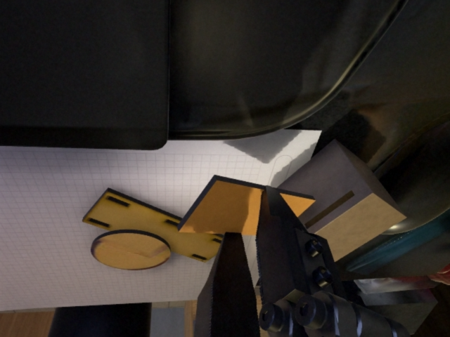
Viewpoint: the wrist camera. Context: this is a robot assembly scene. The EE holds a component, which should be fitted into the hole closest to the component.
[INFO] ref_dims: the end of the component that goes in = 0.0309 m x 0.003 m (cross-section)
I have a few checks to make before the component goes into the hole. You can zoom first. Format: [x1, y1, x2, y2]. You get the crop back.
[180, 60, 420, 300]
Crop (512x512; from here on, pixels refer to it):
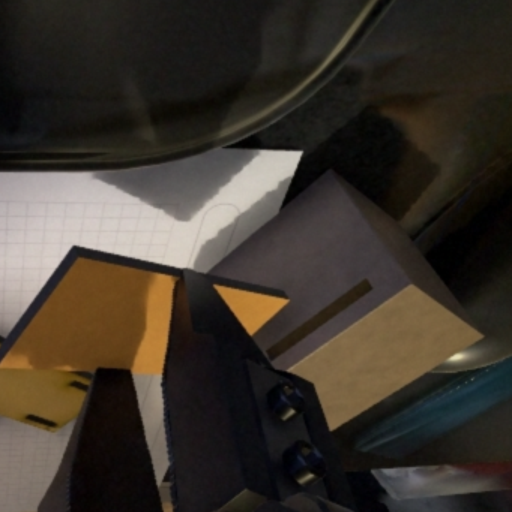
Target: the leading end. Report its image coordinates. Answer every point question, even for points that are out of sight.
(245, 335)
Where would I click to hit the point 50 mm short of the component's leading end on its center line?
(83, 314)
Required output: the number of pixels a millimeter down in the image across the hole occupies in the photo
4.1
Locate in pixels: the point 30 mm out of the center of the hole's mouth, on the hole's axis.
(238, 275)
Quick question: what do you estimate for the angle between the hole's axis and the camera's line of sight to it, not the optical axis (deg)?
39.0 degrees
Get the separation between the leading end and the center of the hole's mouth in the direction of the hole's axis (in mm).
12 mm
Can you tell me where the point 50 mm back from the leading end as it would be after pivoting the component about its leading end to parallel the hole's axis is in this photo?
(89, 256)
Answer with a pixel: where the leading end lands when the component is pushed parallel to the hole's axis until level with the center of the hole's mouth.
(275, 350)
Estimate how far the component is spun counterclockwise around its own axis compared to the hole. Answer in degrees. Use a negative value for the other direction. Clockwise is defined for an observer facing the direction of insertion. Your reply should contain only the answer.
2.5
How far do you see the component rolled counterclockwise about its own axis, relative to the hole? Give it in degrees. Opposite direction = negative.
2.5
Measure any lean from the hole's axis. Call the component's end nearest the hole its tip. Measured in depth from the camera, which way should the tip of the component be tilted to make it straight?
Toward the camera
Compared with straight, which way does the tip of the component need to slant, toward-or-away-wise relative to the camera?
Toward the camera
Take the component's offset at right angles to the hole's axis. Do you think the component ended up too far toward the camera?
No
